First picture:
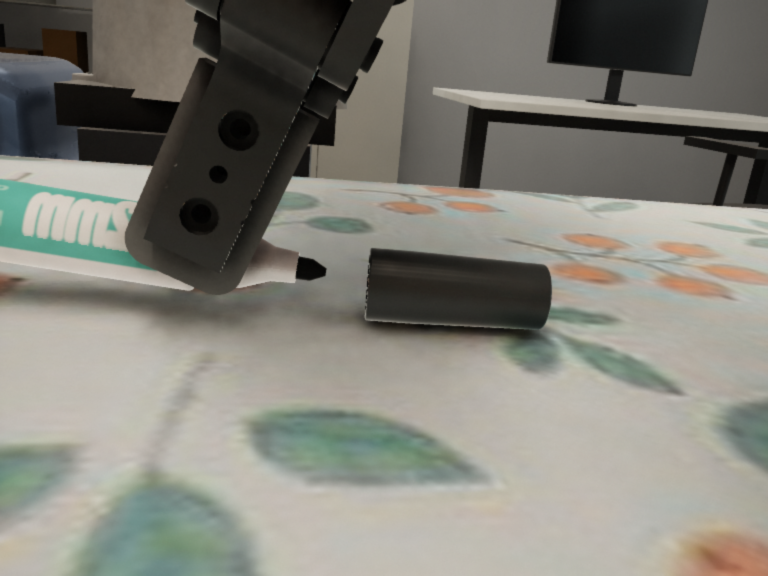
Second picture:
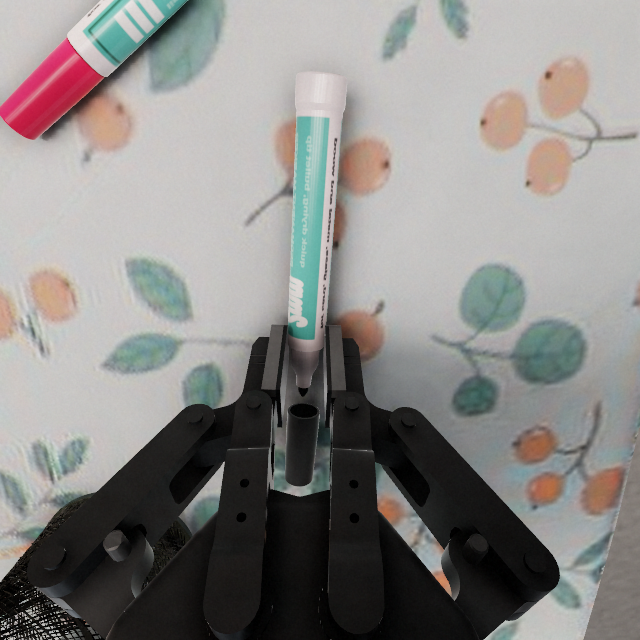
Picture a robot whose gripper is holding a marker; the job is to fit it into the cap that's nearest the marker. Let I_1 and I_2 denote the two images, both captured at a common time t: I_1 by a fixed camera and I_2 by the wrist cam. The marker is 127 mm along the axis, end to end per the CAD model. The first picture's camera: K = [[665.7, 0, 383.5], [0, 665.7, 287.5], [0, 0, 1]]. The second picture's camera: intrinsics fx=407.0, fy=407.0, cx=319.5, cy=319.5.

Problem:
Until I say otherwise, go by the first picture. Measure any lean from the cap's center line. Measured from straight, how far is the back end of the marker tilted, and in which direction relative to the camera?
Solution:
2°, toward the camera
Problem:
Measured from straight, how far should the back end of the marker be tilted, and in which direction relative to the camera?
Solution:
2°, away from the camera
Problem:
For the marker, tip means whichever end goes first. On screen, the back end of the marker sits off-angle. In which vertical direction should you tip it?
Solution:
Down
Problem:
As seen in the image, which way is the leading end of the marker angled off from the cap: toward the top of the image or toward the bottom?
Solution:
bottom
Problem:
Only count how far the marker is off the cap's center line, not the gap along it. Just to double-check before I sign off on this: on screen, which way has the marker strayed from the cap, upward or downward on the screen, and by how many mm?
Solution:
Upward, 1.8 mm
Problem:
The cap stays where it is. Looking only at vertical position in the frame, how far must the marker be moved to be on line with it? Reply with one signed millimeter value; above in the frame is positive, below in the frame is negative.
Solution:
-1.8 mm
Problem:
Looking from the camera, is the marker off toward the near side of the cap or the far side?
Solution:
Near side
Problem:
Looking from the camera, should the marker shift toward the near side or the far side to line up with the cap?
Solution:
Far side
